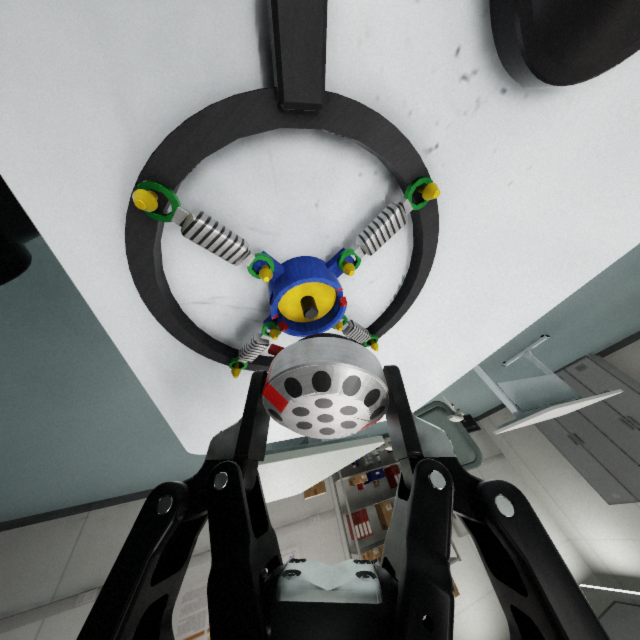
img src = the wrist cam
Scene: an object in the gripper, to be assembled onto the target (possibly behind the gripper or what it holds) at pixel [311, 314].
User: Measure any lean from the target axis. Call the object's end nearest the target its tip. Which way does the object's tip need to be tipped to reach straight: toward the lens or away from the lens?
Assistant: Toward the lens, by 12°.

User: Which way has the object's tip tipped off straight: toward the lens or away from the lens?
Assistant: Away from the lens, by 12°.

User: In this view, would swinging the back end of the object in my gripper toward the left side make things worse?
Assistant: Yes
